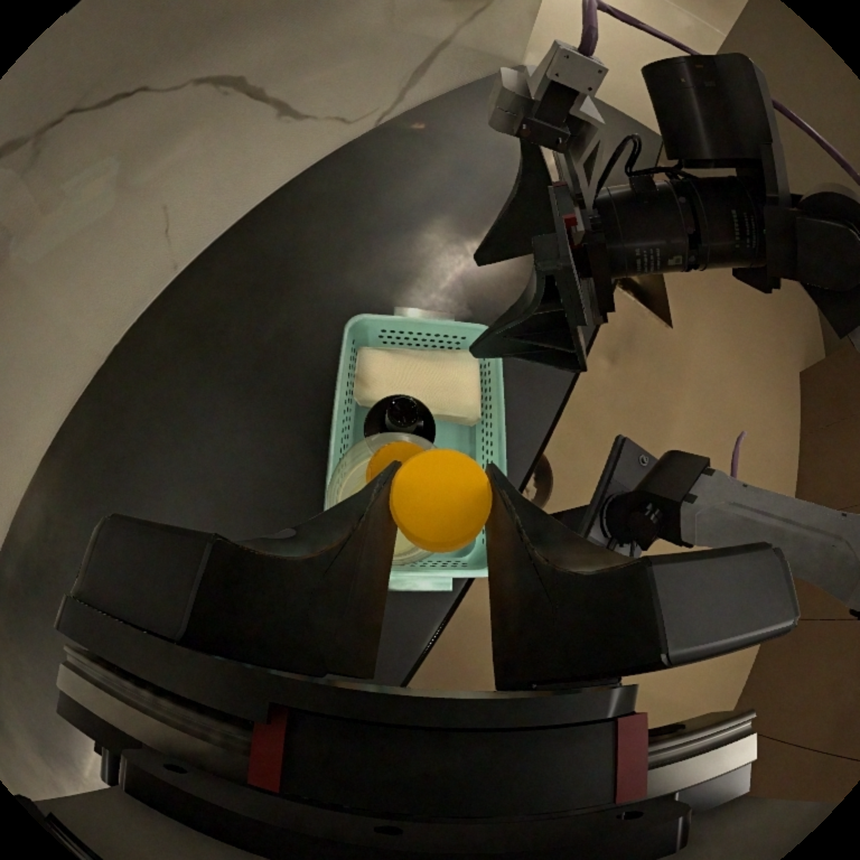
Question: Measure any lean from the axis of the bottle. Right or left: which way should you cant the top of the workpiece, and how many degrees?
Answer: Right, 10 degrees
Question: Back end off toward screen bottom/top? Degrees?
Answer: Toward screen top, 8°
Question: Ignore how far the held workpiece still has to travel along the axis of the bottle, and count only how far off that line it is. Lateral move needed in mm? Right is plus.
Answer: -12.1 mm
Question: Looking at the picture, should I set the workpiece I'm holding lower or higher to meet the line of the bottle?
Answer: higher
